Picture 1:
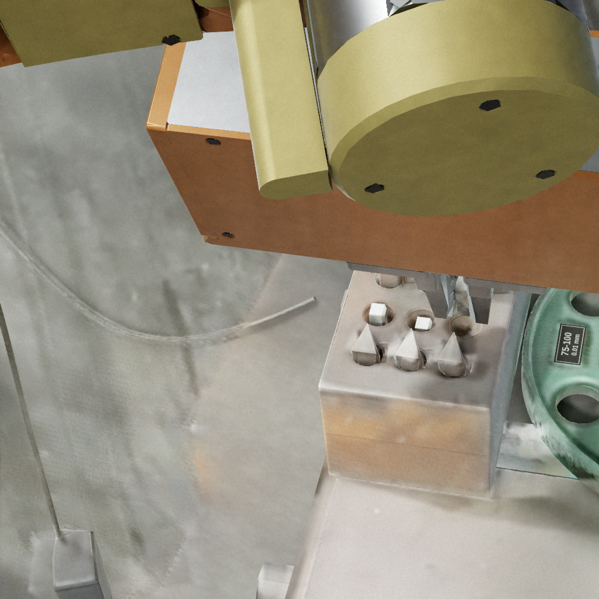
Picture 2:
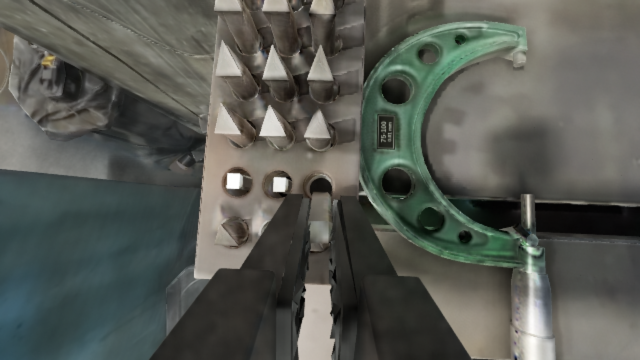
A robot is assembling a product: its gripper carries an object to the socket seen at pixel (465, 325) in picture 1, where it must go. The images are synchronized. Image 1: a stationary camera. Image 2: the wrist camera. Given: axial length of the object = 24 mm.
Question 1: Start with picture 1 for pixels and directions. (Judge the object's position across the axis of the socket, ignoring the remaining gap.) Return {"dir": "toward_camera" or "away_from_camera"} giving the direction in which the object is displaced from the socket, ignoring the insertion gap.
{"dir": "toward_camera"}
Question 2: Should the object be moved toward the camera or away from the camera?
away from the camera
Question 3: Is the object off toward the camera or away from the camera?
toward the camera
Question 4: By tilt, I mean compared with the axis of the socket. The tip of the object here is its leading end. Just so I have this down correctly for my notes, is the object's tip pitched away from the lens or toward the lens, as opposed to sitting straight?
Away
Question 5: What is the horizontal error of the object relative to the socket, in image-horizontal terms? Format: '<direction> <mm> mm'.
right 0.6 mm
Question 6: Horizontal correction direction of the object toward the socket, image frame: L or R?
L
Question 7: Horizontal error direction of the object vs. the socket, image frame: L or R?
R
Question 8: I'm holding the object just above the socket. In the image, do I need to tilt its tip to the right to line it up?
No
